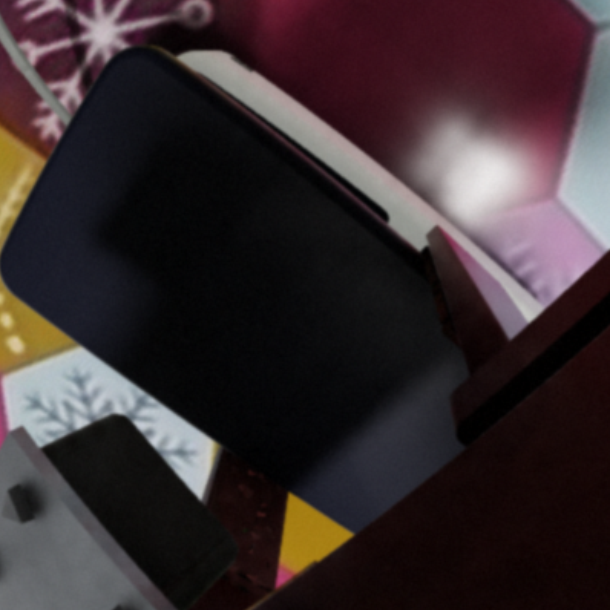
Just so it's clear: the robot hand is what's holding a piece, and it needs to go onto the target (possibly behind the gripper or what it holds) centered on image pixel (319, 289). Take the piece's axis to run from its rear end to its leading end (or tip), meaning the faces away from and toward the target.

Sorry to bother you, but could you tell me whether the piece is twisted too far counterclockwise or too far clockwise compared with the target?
Clockwise

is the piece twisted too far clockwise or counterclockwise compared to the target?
clockwise

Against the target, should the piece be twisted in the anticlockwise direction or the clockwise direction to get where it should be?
anticlockwise

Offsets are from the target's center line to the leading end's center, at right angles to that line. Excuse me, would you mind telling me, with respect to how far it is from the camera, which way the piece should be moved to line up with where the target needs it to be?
Nearer the camera

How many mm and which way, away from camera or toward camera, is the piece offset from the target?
3.1 mm away from the camera.

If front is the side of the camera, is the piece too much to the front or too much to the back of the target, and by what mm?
Too much to the back, 3.1 mm.

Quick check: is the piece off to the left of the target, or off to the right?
It's off to the left.

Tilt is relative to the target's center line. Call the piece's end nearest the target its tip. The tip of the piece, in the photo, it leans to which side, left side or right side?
left

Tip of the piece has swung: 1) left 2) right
1

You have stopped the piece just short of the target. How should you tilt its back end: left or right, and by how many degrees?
Left, 1.6°
